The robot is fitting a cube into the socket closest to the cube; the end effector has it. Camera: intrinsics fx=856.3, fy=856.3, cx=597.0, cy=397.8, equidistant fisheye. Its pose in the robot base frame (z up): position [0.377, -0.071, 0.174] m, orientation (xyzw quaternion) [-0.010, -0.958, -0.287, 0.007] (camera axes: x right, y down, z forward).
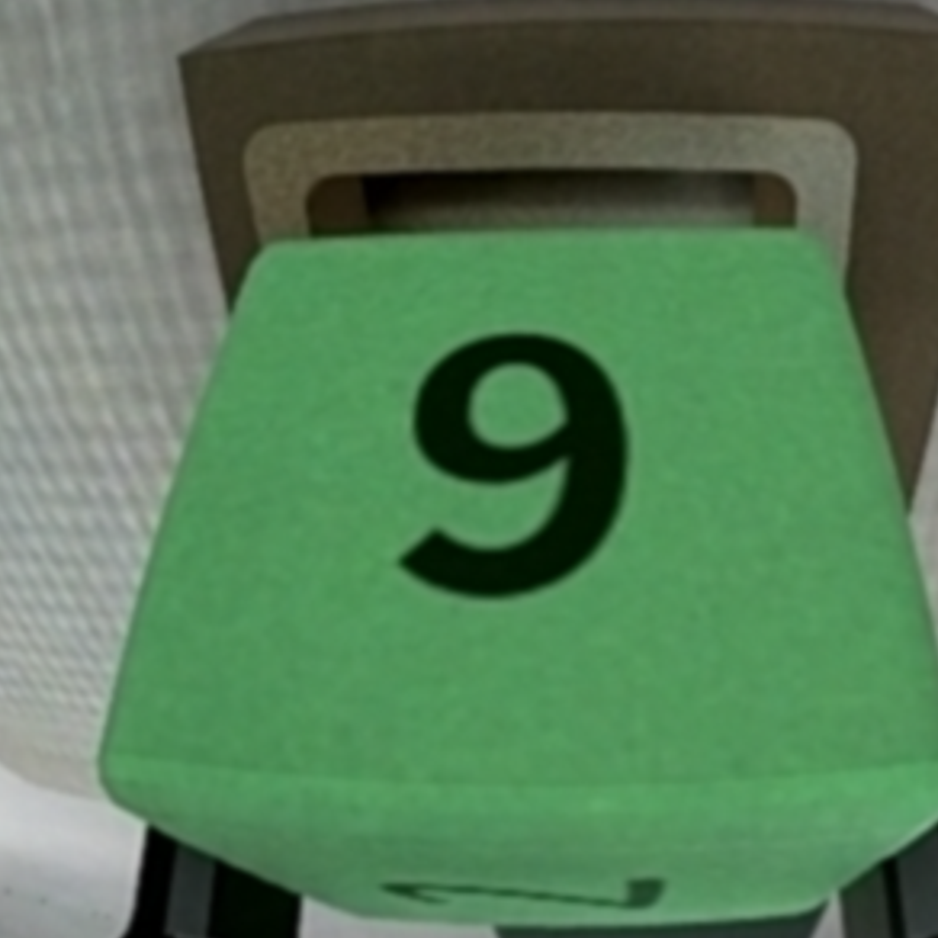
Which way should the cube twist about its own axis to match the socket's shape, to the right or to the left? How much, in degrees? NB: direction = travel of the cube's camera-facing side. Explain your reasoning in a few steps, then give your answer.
Across its leading end, its midline runs from [326, 412] to [795, 397]
Matched to the socket, that would run from [325, 408] to [795, 400]
So it's rolled about 1° to the left
So: right, 1°
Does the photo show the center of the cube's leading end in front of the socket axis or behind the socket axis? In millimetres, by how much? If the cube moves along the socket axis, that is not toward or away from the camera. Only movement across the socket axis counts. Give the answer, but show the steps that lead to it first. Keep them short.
Leading end at [557, 404], socket at [560, 377]
Gap along the axis ≈ 16.5 mm
Pushed straight in, it lands at [559, 349]
Its miss has a component of 27.8 px toward the viewer
Scale that way ≈ 5.09 px/mm
Offset = 27.8 / 5.09 = 5.5 mm
So: in front, 5.5 mm
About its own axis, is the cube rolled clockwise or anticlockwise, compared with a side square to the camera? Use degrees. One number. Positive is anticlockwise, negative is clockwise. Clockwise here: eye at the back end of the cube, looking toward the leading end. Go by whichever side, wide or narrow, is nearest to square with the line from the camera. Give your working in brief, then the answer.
Across its leading end, its midline runs from [326, 412] to [795, 397]
Square to the camera, that would run from [322, 399] to [792, 409]
So it's rolled about 5° anticlockwise
So: 5
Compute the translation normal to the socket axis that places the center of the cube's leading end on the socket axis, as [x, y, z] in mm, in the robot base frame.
[0.0, 5.5, 0.0]
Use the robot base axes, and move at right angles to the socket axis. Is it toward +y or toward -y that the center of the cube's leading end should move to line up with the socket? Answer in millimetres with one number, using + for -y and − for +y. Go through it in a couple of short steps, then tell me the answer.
Move to the right ≈ 0.3 mm, along [-1.00, 0.07, 0.00]
Move away from the viewer ≈ 5.5 mm, along [0.07, 1.00, 0.00]
y: 0.3 × 0.07 + 5.5 × 1.0 = 5.5 mm
So: -5.5
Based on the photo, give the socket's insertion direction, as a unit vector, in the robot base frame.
[0.00, 0.00, -1.00]
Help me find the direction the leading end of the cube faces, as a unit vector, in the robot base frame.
[-0.01, -0.27, -0.96]
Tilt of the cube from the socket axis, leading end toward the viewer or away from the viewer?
toward
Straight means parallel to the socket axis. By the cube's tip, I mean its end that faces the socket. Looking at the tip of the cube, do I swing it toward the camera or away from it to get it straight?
Away
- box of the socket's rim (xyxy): [301, 163, 808, 543]
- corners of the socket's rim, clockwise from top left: [301, 177], [808, 163], [765, 535], [374, 543]
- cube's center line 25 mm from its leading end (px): [554, 548]
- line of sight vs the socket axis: 32°
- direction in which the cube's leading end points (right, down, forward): [-0.02, -0.76, 0.65]
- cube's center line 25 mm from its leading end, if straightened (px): [553, 514]
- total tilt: 16°
